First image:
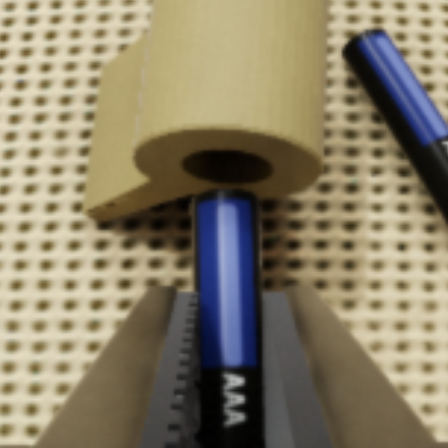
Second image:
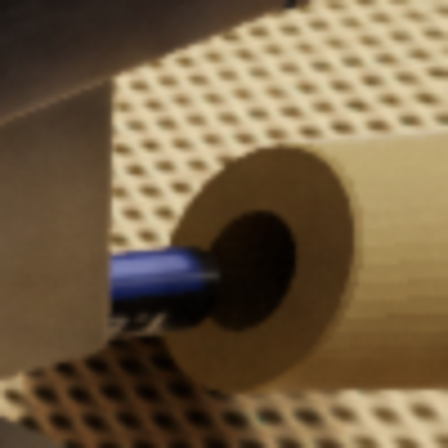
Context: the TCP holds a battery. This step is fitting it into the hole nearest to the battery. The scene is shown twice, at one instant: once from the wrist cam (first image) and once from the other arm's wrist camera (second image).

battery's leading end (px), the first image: (225, 197)
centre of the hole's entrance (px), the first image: (227, 167)
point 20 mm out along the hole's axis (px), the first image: (217, 293)
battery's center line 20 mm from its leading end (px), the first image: (229, 323)
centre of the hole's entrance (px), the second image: (245, 271)
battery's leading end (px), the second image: (188, 288)
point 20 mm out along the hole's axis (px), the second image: (38, 282)
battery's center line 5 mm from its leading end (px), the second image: (139, 293)
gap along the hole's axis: 4.1 mm
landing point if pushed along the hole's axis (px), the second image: (232, 286)
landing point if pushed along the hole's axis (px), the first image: (227, 173)
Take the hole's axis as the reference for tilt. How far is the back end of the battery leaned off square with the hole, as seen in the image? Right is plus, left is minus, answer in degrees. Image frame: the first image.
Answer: 6°
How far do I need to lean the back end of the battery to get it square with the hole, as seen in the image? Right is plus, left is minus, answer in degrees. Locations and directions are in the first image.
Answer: -6°
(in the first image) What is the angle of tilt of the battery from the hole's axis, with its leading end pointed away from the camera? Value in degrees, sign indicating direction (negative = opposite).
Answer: 1
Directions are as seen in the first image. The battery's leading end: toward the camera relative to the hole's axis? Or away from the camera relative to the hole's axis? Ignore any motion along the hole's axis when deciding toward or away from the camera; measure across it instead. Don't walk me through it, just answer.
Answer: away
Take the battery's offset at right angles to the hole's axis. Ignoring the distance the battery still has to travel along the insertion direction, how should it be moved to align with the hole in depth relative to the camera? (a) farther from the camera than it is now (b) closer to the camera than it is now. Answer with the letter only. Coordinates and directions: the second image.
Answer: b
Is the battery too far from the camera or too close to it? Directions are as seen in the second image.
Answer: Too far from the camera, by 1.7 mm.
